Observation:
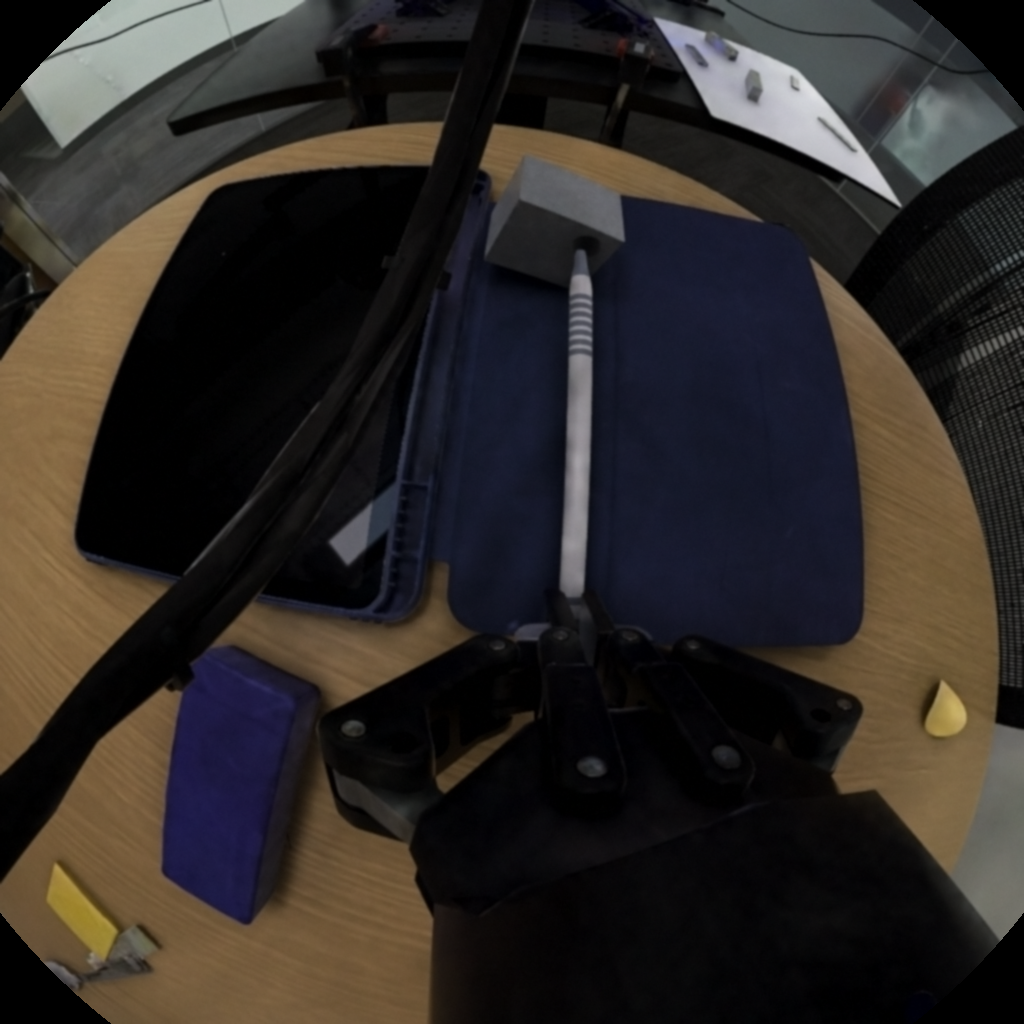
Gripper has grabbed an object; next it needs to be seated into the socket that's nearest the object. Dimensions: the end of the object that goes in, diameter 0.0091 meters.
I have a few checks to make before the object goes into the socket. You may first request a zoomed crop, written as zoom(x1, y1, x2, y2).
zoom(540, 210, 640, 310)
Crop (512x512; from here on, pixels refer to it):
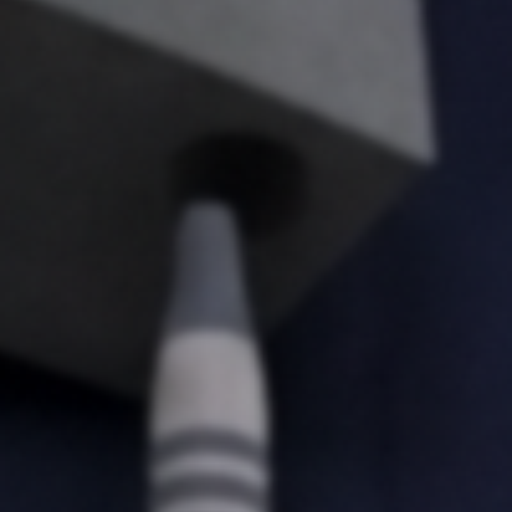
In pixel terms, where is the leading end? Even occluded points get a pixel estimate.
(207, 209)
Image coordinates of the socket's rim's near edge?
(237, 131)
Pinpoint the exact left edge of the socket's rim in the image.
(157, 185)
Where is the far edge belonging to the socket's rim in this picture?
(237, 240)
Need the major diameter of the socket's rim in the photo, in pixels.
160 px
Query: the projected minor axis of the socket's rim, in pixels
108 px
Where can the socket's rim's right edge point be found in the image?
(318, 189)
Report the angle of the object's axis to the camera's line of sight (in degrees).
55°
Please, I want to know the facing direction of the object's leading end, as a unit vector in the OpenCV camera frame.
[0.05, -1.00, 0.02]
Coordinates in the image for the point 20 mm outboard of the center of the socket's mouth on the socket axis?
(239, 352)
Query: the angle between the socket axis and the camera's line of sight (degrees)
44°
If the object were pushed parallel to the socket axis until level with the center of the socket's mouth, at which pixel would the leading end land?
(206, 149)
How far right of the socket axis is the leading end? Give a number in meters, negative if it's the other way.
-0.0026
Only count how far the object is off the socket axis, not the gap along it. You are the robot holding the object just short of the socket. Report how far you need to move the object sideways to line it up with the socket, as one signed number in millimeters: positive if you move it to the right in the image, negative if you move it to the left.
+2.6 mm
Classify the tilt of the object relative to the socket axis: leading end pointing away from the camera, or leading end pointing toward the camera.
toward
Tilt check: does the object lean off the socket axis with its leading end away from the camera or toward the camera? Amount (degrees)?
toward, 11°
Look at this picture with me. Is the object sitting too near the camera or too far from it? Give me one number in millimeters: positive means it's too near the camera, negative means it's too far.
+4.6 mm
